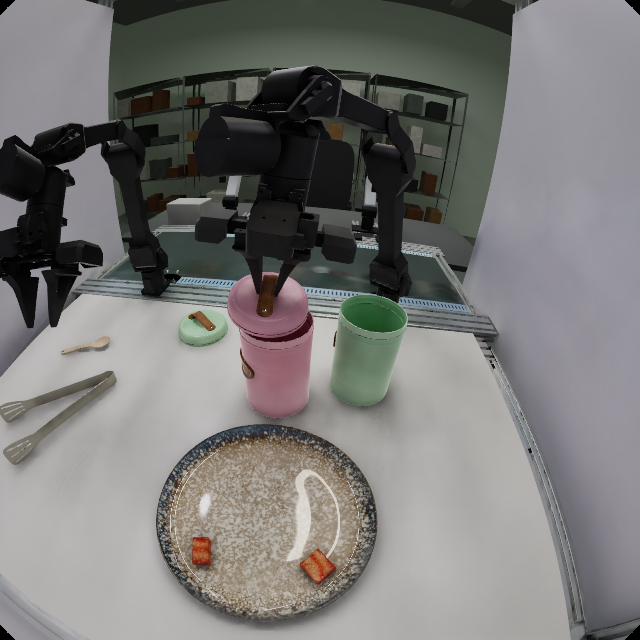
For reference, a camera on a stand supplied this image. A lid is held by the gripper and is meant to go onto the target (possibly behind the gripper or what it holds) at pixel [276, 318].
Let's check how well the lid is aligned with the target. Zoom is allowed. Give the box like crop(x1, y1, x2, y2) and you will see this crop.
crop(210, 240, 360, 390)
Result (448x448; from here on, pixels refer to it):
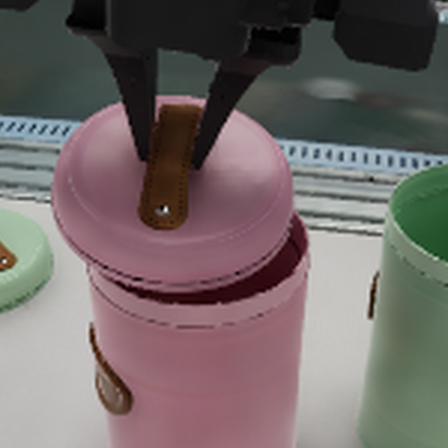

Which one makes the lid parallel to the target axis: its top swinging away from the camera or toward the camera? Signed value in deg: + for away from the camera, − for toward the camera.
11

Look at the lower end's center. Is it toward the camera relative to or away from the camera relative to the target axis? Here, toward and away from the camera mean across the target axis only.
away

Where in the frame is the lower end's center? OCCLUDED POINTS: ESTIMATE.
[172, 198]

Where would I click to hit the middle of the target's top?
[197, 235]

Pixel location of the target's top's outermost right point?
[309, 233]

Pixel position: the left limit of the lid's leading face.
[51, 193]

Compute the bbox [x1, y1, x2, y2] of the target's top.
[86, 176, 309, 307]

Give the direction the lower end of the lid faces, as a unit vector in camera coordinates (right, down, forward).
[-0.18, 0.68, 0.71]

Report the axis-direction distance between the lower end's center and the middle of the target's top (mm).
14.7 mm

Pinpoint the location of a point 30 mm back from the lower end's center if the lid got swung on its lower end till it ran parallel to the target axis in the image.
[171, 141]

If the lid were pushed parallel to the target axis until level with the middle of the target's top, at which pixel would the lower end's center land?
[173, 225]
